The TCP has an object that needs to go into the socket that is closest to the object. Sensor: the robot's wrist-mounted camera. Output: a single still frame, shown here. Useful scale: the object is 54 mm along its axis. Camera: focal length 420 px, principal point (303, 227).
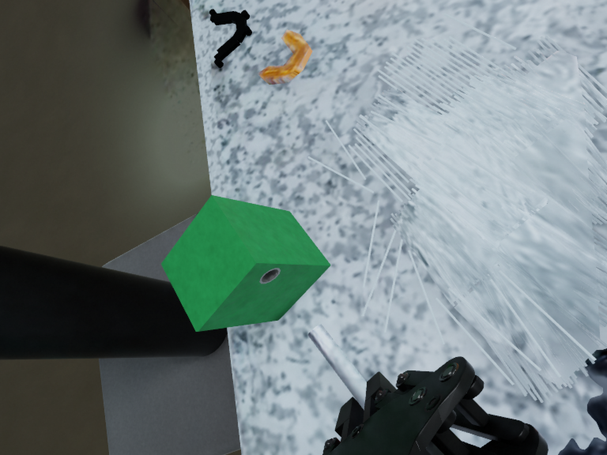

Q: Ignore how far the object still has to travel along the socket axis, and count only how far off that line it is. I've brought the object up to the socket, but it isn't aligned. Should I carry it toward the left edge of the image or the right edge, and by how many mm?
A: The left edge, 3.2 mm

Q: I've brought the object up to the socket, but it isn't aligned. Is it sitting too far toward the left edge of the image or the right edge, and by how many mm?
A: The right edge, 3.2 mm

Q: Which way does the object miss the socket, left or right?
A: right

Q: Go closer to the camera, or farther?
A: Closer.

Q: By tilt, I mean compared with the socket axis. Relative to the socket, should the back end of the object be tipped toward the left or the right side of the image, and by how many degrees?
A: Toward the left side, 3 degrees
